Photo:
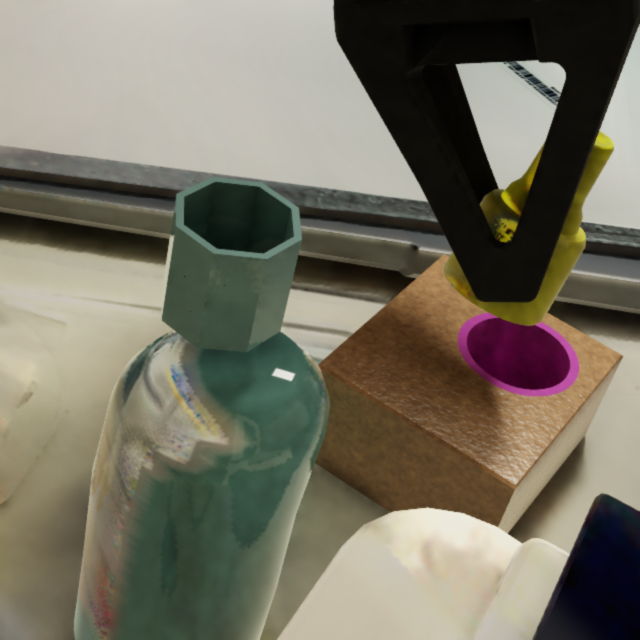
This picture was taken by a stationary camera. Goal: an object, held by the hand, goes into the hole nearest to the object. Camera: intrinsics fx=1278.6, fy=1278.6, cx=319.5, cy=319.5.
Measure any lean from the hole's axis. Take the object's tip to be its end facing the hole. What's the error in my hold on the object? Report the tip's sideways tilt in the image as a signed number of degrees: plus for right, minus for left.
-9°

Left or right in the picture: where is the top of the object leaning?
Right

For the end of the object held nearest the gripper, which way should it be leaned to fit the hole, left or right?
left

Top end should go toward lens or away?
toward

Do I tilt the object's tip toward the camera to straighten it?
No.

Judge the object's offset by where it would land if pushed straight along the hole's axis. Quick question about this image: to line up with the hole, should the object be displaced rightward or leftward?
It should be displaced rightward.

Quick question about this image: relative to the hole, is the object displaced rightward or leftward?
It's displaced leftward.

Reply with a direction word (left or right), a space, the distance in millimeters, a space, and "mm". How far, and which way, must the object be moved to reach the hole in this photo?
right 12 mm

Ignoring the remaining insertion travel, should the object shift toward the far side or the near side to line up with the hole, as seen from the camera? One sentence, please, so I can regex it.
It should shift toward the far side.
